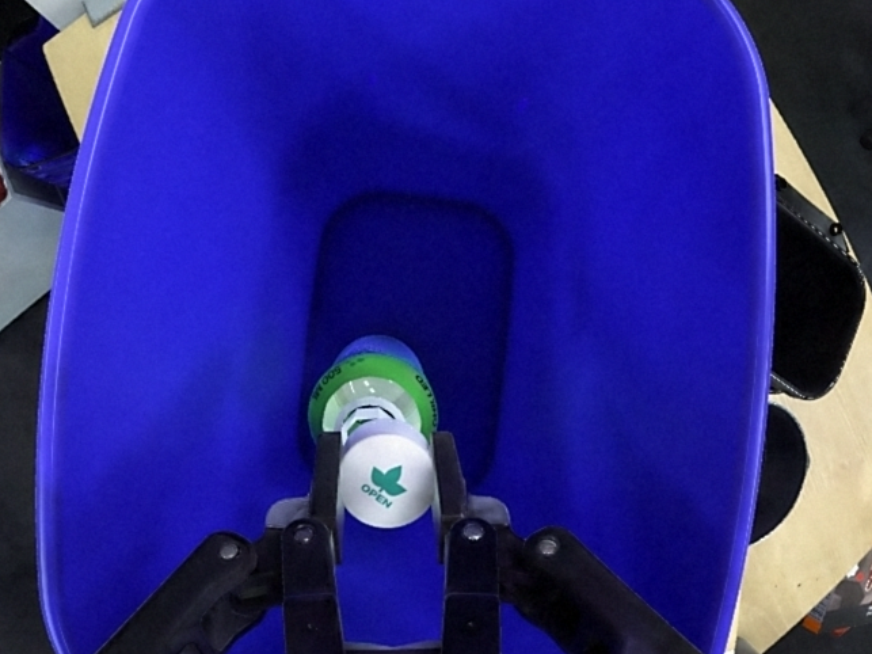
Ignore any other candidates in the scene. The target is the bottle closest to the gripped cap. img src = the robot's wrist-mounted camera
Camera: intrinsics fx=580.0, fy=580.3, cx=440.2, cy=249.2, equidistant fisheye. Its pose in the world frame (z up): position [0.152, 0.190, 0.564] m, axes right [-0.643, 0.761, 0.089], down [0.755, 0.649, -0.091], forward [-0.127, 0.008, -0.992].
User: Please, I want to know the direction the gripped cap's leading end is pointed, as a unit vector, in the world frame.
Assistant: [-0.01, -0.02, -1.00]
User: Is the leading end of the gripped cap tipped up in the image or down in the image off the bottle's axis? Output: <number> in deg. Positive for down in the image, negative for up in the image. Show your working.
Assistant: Leading end at (386, 462)
20 mm back along its center line: (386, 481)
If it were straight, that would be at (386, 480)
The difference has a component of 1.2 px down in the image
At about 3.22 px/mm, that's 1.2 / 3.22 = 0.4 mm
Its tail end leans asin(0.4 / 20) = 1° that way, so its leading end points up in the image
Answer: -1
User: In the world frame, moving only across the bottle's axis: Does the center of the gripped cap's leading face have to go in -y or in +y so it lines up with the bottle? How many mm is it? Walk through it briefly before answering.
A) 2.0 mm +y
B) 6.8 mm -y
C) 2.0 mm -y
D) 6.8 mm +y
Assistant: Move right ≈ -7.2 mm, along [-0.65, 0.76, 0.00]
Move down in the image ≈ 5.4 mm, along [0.76, 0.65, 0.00]
y: -7.2 × 0.76 + 5.4 × 0.65 = -2.0 mm
Answer: C
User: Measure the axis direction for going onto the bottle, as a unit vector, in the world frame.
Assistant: [0.00, 0.00, -1.00]
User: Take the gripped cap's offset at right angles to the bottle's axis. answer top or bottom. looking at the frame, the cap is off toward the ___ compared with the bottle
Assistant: top
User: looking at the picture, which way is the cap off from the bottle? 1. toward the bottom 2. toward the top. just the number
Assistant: 2
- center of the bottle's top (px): (369, 443)
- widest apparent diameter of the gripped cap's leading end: 92 px
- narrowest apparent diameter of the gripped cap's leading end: 86 px
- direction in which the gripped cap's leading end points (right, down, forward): [-0.10, 0.07, 0.99]
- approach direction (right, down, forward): [-0.09, 0.09, 0.99]
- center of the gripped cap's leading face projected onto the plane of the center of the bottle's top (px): (386, 430)
